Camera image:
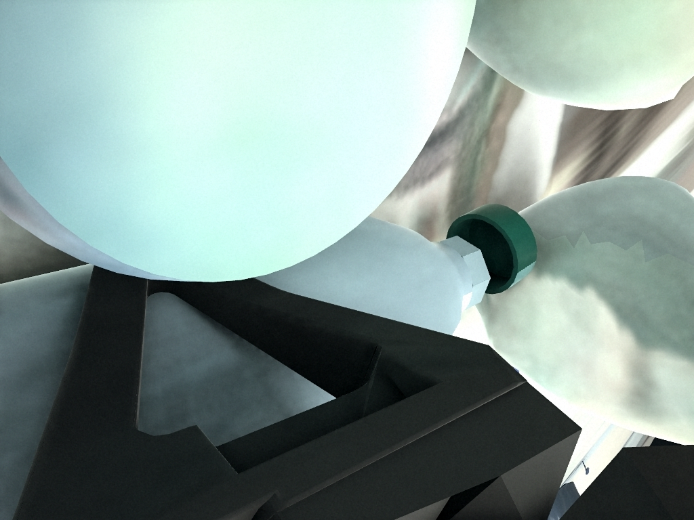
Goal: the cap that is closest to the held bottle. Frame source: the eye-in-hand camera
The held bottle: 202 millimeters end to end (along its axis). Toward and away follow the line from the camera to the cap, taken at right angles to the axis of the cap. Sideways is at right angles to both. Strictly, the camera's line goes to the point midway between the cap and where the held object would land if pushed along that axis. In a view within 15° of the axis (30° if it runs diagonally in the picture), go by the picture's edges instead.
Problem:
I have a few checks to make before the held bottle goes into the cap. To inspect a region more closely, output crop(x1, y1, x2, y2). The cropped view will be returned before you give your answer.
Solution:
crop(340, 160, 590, 410)
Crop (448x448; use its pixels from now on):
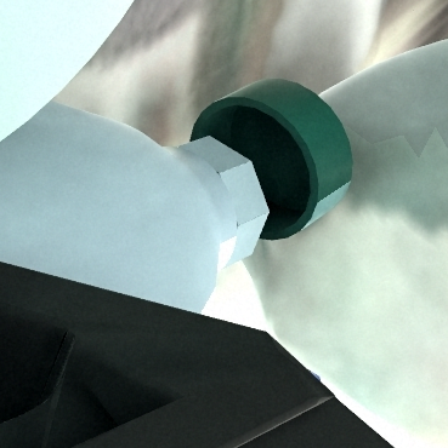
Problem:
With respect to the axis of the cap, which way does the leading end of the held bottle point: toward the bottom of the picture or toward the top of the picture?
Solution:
Down
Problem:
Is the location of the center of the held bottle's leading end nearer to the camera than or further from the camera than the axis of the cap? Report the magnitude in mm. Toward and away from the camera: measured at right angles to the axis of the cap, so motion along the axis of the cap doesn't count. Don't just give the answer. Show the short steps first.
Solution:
Leading end at [210, 200], cap at [250, 169]
Gap along the axis ≈ 11.9 mm
Pushed straight in, it lands at [244, 180]
Its miss has a component of 10.5 px further from the camera
Scale that way ≈ 3.32 px/mm
Offset = 10.5 / 3.32 = 3.2 mm
Answer: 3.2 mm further
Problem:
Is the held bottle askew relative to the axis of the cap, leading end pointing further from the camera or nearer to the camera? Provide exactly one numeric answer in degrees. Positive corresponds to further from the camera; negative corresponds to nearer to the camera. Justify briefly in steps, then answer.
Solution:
If it were straight, the held bottle would be seen about 46° from end-on
It's seen about 39° from end-on
Its tail end leans 46 - 39 = 7° nearer to the camera, so its leading end points further from the camera
Answer: 7
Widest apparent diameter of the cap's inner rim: 137 px
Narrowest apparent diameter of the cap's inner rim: 101 px
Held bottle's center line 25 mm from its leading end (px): [136, 231]
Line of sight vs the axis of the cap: 43°
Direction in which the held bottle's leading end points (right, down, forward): [0.73, -0.23, 0.65]
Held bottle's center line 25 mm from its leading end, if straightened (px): [133, 247]
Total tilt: 9°
